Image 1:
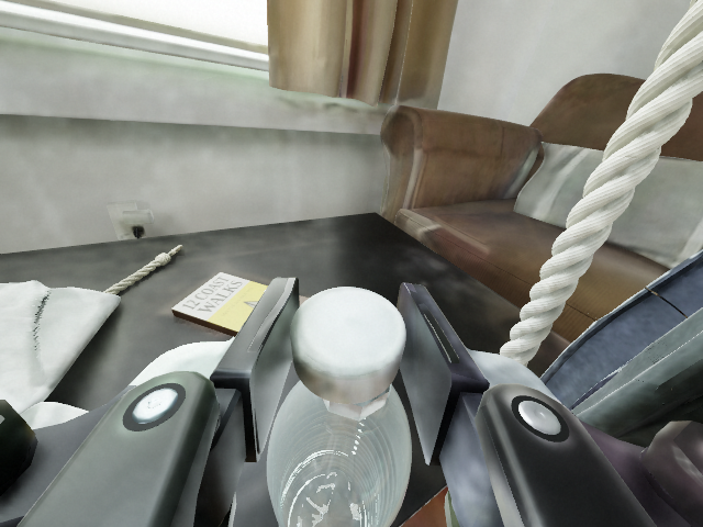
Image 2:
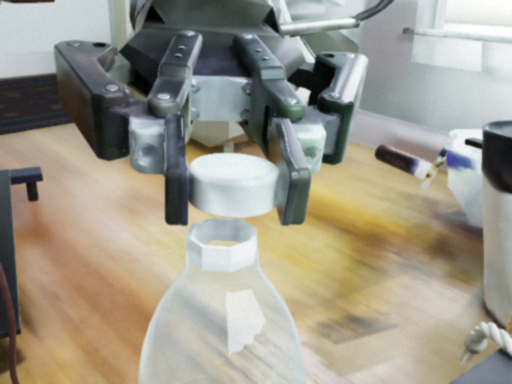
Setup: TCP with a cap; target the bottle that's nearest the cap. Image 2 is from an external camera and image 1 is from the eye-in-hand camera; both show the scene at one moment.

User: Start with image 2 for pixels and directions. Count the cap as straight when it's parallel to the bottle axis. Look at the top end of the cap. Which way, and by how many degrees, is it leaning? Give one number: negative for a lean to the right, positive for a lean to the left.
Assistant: -3°

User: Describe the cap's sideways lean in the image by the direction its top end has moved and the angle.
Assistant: Right, 3°

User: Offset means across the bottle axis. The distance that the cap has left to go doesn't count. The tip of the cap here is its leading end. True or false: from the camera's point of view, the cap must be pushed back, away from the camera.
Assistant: False

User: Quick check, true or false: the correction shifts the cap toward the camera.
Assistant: True

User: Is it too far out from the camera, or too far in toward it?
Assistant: Too far out from the camera, 3 mm.

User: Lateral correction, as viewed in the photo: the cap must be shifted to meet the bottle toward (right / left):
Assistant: Left

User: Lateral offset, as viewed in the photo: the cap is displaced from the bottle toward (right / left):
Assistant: Right

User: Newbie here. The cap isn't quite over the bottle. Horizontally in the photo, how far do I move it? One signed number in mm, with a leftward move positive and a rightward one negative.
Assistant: +3 mm
